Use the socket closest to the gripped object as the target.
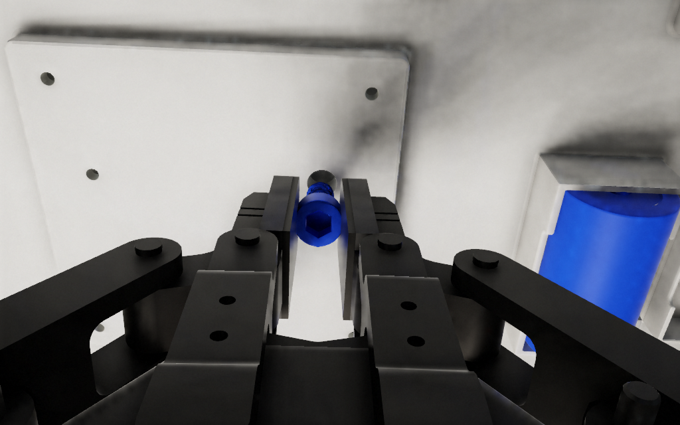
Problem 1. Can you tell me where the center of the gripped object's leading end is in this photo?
(320, 194)
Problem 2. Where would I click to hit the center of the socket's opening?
(322, 183)
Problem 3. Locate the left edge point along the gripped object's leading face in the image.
(306, 193)
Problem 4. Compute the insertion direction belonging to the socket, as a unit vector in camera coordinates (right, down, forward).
[0.00, -0.51, 0.86]
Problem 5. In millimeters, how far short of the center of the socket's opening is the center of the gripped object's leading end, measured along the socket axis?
3 mm
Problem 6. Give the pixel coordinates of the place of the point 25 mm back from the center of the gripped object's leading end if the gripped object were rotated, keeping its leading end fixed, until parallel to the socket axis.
(317, 239)
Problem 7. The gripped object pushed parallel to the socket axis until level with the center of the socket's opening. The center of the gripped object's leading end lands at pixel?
(320, 189)
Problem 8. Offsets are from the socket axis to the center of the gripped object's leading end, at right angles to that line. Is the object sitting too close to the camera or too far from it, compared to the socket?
Too far
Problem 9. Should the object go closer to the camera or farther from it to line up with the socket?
Closer
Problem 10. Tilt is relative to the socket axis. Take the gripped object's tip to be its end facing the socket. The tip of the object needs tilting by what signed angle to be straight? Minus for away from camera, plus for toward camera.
+13.1°
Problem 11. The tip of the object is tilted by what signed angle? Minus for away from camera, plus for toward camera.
-13.1°
